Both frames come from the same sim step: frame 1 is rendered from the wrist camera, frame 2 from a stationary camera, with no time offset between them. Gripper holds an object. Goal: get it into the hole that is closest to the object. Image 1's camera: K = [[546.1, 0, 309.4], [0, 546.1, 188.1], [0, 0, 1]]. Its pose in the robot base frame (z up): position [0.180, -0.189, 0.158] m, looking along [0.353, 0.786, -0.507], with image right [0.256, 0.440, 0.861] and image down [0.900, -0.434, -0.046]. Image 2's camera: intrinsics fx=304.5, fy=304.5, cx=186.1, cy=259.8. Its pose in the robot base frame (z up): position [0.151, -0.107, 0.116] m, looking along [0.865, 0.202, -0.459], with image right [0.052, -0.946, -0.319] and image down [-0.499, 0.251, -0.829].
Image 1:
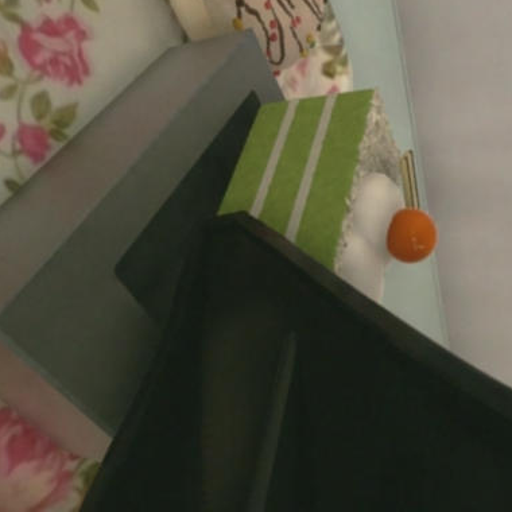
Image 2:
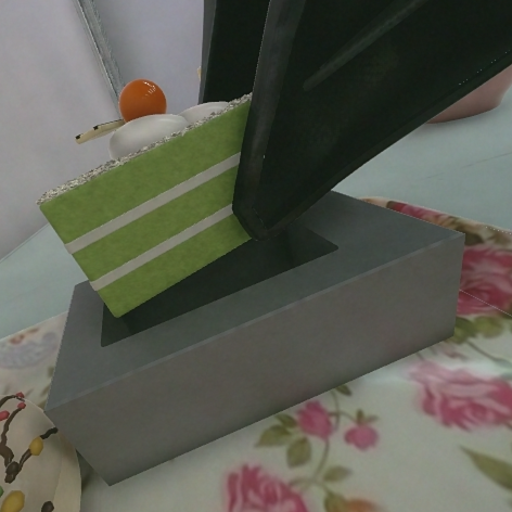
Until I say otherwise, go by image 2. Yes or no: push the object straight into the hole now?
No. Tilt the object's back end 4.8 degrees right and 3.6 degrees to the near side, pivoting on its leading end. Turn it 10.3 degrees clockwise, as seen from its back end. Shift the object 1.3 mm left and 5.1 mm to the near side. Then slide it straight in.

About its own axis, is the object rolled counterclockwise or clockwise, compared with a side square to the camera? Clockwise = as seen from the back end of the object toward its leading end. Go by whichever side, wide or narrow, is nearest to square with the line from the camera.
Counterclockwise

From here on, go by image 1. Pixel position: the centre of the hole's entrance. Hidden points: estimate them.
(224, 212)

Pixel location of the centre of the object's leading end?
(248, 231)

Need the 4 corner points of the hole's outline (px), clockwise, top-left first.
(253, 88), (296, 174), (189, 363), (110, 271)

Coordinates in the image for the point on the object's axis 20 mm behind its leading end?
(322, 230)

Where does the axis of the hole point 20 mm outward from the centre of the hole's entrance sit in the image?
(291, 210)

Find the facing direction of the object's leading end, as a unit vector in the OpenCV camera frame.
[-0.91, 0.04, 0.41]

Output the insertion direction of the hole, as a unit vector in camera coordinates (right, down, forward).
[-0.86, 0.05, 0.51]

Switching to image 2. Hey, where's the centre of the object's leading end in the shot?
(202, 244)

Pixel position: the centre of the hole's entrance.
(206, 269)

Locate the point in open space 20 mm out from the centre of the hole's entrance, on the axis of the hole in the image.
(185, 208)

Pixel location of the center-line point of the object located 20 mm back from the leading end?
(174, 183)

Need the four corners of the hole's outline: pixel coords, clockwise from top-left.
(104, 286), (282, 214), (342, 247), (100, 348)

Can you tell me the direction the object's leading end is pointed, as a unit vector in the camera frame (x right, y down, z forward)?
[0.40, 0.83, 0.40]

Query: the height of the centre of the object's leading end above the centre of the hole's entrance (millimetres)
6.0

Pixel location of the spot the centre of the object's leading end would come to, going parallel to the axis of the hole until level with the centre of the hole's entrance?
(208, 260)

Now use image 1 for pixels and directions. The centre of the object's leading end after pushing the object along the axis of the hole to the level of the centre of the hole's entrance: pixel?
(229, 231)

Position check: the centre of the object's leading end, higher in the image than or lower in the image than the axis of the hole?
Lower

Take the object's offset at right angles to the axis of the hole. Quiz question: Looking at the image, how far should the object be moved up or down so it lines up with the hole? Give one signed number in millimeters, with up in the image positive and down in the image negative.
+4.9 mm

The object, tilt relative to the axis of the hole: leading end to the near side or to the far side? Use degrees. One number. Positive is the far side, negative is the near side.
-6.0

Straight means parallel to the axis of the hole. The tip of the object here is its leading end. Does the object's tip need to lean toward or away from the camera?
It needs to lean away from the camera.
